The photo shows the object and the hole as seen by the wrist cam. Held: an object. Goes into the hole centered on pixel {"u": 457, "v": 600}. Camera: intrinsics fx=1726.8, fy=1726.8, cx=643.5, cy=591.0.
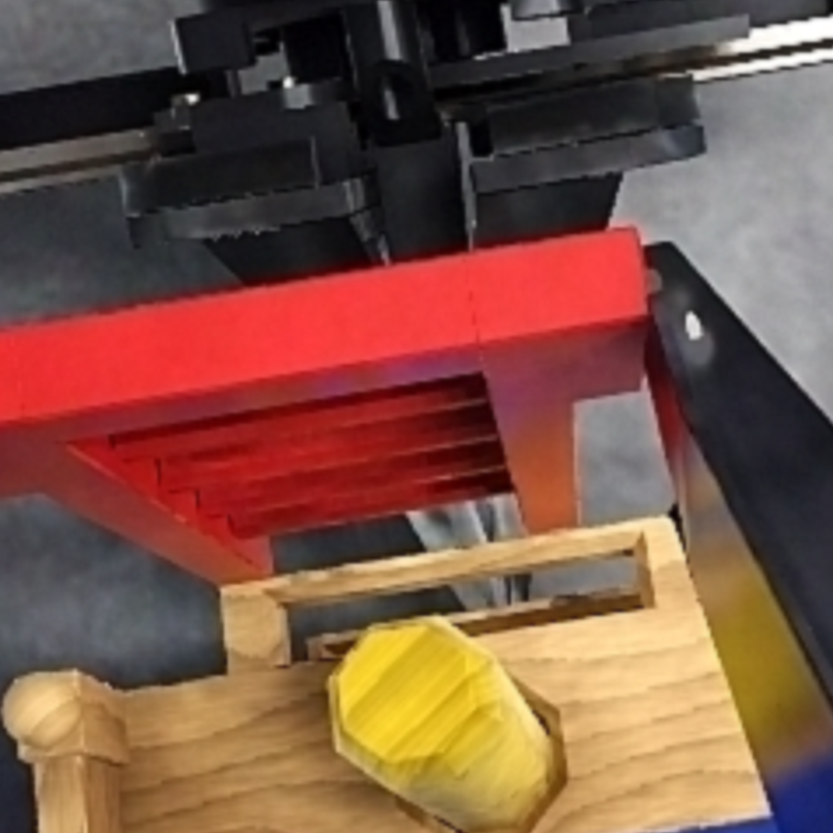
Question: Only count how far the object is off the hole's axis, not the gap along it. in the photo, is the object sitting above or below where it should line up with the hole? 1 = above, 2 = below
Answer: 1

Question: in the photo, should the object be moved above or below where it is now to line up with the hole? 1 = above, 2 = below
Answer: 2

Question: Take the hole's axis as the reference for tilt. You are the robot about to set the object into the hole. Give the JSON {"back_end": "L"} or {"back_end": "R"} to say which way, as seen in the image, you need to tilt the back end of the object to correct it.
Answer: {"back_end": "L"}

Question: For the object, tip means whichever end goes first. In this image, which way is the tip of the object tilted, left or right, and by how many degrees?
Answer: Left, 3.7 degrees

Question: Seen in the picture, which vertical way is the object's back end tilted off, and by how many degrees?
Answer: Down, 6.1°

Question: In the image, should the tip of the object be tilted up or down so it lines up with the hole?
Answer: down

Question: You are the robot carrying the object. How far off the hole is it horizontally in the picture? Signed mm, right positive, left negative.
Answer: -7 mm

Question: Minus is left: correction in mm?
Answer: 7 mm

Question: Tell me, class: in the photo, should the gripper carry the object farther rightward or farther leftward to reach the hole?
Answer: It should carry it farther rightward.
